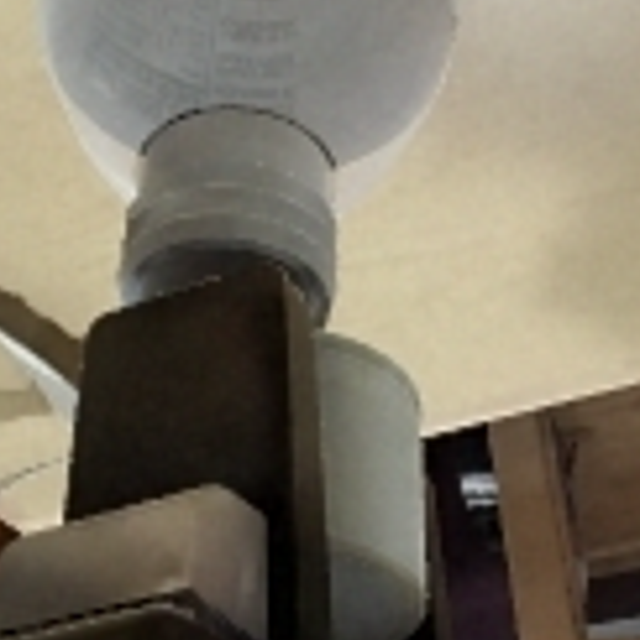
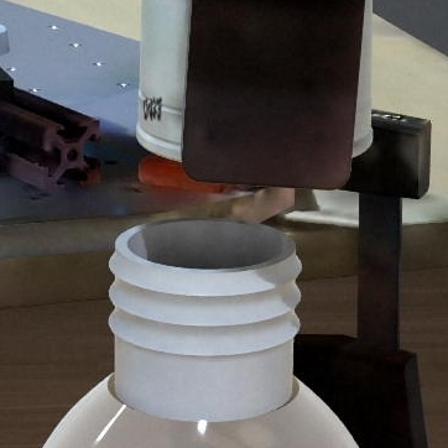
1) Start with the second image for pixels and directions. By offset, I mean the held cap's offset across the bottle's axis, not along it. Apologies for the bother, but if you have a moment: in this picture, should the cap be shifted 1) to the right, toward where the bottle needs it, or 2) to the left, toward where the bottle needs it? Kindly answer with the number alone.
2
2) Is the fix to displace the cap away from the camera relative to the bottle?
Yes
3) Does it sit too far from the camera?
No.
